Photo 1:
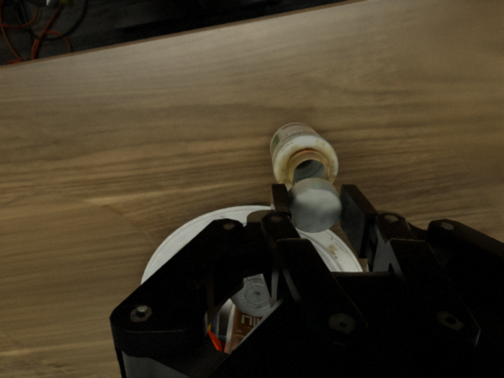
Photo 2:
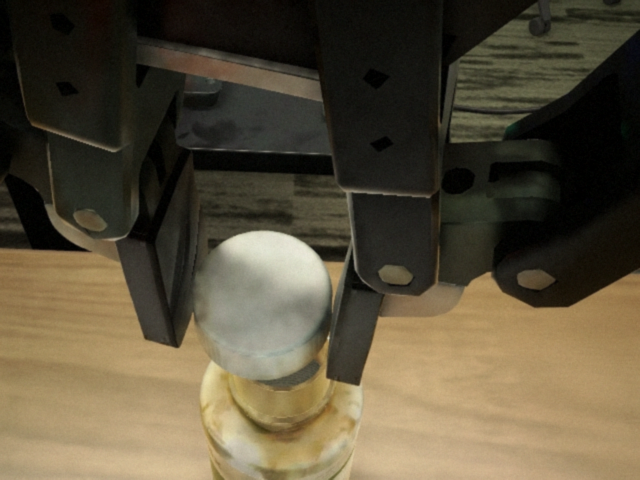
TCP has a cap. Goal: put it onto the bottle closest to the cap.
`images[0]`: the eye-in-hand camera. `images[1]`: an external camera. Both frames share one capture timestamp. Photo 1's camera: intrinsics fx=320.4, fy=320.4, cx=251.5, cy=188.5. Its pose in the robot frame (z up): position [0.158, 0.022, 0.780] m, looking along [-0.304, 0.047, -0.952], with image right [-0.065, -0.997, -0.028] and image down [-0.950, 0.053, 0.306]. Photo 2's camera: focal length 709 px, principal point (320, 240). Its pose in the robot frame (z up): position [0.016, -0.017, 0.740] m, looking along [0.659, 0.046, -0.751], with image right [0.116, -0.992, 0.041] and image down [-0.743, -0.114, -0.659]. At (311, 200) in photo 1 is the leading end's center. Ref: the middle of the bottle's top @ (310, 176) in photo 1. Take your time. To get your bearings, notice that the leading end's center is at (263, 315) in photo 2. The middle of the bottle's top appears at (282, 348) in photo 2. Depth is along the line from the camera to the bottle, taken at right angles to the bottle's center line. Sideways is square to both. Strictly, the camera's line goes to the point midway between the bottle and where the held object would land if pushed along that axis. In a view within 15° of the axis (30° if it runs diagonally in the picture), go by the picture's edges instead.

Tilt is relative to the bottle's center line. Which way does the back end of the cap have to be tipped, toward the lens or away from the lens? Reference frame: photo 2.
Away from the lens
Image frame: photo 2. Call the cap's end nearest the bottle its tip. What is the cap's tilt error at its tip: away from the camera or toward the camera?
The tip is off by 11° away from the camera.
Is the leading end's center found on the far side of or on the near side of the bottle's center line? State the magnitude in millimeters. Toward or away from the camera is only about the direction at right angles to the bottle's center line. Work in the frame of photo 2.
6 mm to the near side
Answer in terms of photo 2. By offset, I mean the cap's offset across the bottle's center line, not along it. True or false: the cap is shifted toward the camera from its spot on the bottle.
True
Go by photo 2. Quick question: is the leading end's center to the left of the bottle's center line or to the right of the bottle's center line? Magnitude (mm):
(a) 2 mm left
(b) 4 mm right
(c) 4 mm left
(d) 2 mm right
c
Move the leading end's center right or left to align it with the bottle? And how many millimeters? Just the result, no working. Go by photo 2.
4 mm right
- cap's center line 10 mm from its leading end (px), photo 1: (314, 210)
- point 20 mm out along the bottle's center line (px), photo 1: (316, 186)
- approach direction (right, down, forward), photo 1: [0.03, -0.31, 0.95]
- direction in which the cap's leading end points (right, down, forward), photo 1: [-0.02, -0.48, 0.87]
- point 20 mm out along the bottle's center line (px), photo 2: (282, 297)
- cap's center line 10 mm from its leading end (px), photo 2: (262, 294)
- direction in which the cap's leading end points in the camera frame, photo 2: [-0.06, 0.50, 0.87]
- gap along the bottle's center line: 22 mm
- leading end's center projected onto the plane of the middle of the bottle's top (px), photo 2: (265, 372)
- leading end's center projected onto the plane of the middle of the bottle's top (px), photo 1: (305, 187)
